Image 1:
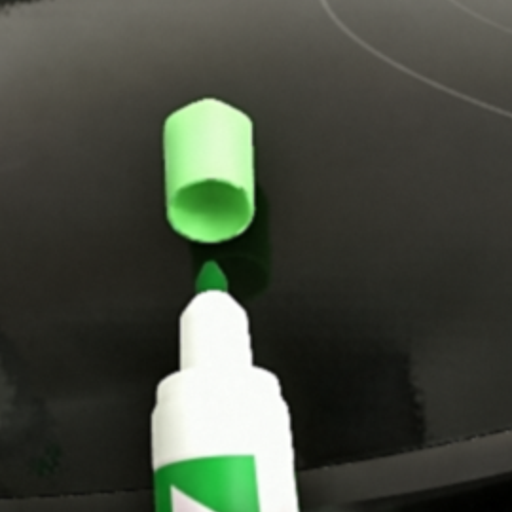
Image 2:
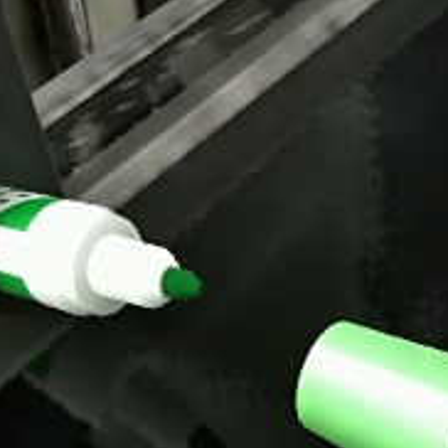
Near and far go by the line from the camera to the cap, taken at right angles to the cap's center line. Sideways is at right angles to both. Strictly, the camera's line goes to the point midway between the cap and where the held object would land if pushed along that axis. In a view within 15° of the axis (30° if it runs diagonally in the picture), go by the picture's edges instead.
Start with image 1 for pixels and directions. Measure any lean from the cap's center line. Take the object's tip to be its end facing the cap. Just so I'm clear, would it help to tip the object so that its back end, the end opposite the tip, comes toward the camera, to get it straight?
Yes
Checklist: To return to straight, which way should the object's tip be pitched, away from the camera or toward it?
The tip should be pitched 11° away from the camera.
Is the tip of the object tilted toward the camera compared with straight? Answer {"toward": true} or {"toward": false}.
{"toward": true}
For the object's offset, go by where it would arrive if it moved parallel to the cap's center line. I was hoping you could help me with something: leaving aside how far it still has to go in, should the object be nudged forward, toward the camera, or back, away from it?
back
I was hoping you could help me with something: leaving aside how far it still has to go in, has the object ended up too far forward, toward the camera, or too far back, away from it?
forward
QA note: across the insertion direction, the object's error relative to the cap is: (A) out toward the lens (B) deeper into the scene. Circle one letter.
A
